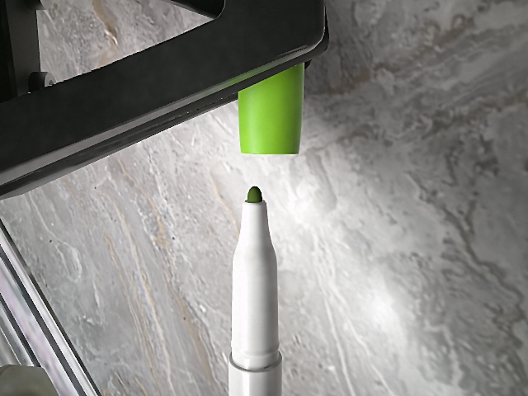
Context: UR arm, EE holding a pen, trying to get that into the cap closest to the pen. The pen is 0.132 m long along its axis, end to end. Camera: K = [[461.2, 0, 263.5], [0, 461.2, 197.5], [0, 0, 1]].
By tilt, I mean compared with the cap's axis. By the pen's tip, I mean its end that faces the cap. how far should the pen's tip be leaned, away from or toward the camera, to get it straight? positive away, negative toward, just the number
+5°

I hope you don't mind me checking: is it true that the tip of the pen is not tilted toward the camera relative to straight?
No

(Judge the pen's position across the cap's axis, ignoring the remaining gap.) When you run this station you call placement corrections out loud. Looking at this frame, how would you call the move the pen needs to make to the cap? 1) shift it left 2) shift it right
2

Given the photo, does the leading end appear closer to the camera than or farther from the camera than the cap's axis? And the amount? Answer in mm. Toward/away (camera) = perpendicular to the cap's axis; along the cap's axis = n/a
Unclear from this view: probably between 15.0 mm closer and 6.0 mm farther. A closer look or another angle would help.
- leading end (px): [254, 185]
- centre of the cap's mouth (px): [269, 153]
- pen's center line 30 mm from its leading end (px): [255, 345]
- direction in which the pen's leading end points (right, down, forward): [0.00, -0.98, -0.22]
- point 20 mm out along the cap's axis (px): [268, 257]
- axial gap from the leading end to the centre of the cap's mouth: 5.3 mm
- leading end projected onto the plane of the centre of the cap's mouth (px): [255, 154]
